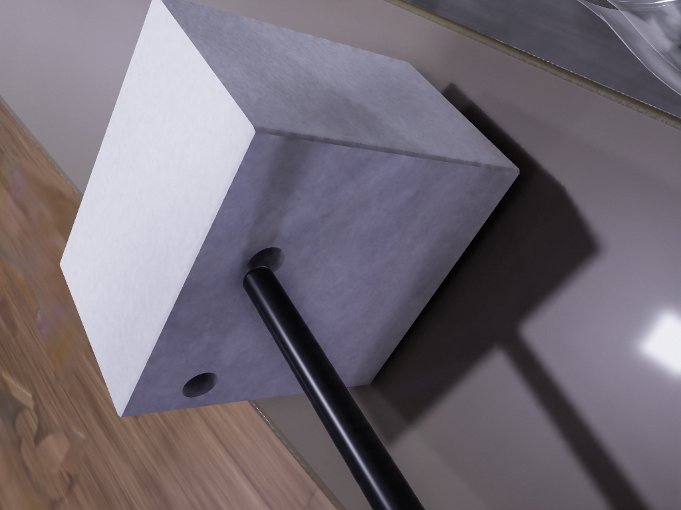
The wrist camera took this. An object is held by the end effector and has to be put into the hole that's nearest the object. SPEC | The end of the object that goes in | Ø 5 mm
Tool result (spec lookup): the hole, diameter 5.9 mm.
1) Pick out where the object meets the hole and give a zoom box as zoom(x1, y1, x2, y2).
zoom(170, 200, 410, 440)
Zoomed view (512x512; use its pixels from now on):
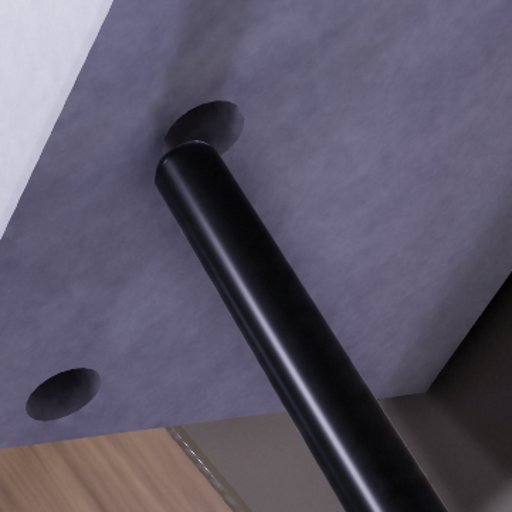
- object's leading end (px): (179, 158)
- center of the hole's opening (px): (204, 134)
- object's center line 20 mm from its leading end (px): (333, 408)
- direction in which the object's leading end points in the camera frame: [-0.51, -0.72, 0.47]
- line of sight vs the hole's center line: 52.4 deg
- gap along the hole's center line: 1.2 mm
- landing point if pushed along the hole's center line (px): (172, 146)
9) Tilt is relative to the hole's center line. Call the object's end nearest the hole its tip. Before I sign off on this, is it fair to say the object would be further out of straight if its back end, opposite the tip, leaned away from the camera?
Yes
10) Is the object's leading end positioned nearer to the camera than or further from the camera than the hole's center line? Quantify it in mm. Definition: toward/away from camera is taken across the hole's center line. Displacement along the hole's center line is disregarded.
nearer, 0.7 mm
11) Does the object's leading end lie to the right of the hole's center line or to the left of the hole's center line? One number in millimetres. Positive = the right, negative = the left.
-2.1
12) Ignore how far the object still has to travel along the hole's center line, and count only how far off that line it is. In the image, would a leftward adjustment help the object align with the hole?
No
